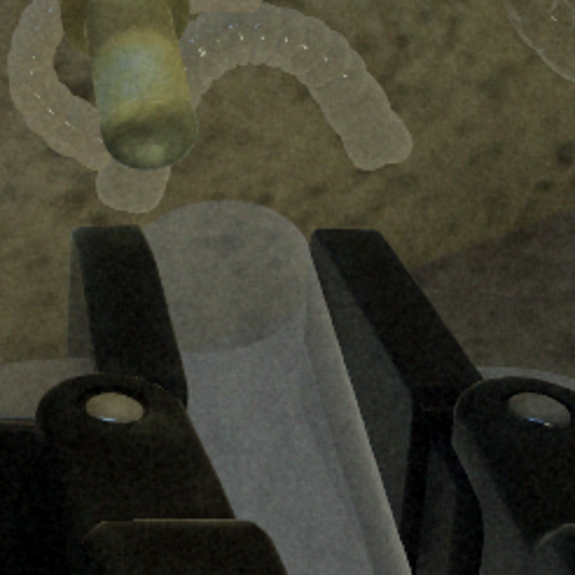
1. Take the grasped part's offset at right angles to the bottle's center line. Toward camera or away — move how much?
3.6 mm away from the camera.

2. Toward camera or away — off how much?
3.6 mm toward the camera.

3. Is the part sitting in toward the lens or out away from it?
in

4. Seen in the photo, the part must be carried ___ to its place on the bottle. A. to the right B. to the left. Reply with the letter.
B

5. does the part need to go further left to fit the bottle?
yes

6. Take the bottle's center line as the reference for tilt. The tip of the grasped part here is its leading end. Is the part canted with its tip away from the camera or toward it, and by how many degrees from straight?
Tip away from the camera, 2°

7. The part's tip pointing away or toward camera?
away
